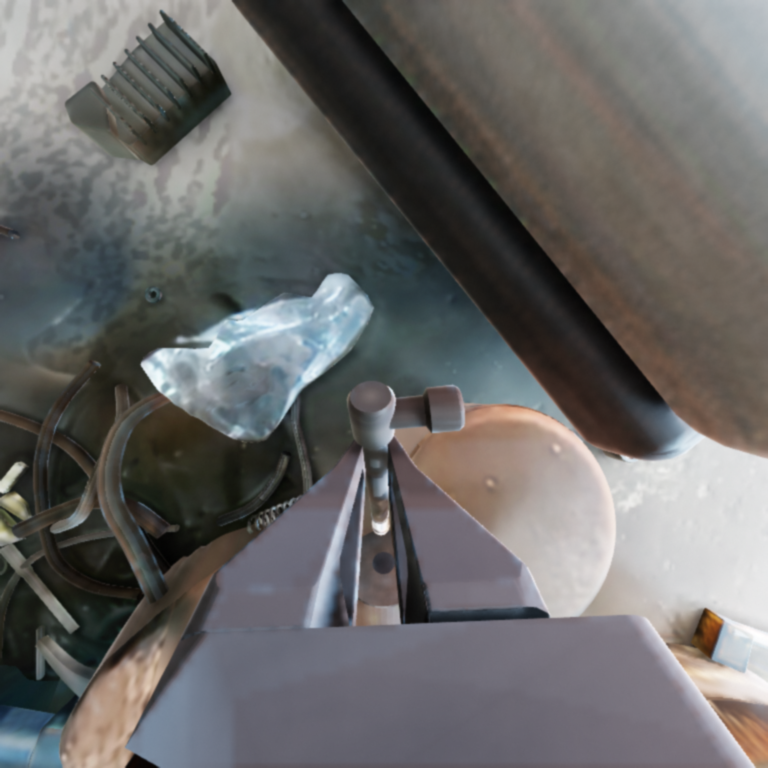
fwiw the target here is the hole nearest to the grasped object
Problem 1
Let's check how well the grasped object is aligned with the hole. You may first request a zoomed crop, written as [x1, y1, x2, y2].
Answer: [320, 420, 490, 590]
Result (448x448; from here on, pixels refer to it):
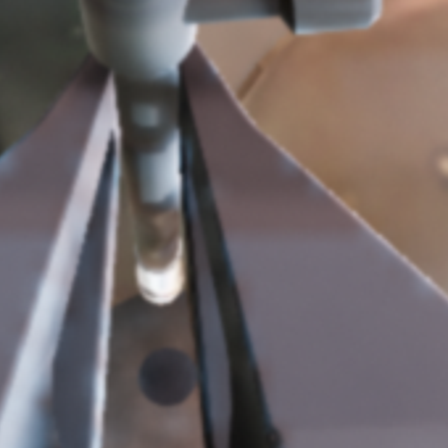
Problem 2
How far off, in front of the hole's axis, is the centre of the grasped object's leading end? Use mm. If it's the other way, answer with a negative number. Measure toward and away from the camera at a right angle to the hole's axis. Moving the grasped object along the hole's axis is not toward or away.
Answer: -7.2
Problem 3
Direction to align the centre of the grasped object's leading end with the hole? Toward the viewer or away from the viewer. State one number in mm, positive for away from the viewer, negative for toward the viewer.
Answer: -7.2
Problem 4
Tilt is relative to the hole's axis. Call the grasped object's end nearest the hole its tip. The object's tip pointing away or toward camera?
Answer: away
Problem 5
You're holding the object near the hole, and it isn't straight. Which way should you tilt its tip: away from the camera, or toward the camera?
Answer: toward
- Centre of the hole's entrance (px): (167, 375)
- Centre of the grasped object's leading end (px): (160, 279)
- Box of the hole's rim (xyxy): [138, 347, 197, 406]
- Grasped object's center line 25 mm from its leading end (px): (158, 253)
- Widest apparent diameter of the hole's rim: 60 px
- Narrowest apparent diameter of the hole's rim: 58 px
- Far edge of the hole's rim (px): (166, 347)
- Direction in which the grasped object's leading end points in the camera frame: [0.01, 0.69, 0.73]
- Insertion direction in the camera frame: [0.03, 0.95, 0.31]
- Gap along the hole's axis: 29.0 mm
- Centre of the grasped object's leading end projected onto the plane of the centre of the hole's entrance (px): (164, 352)
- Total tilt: 29°
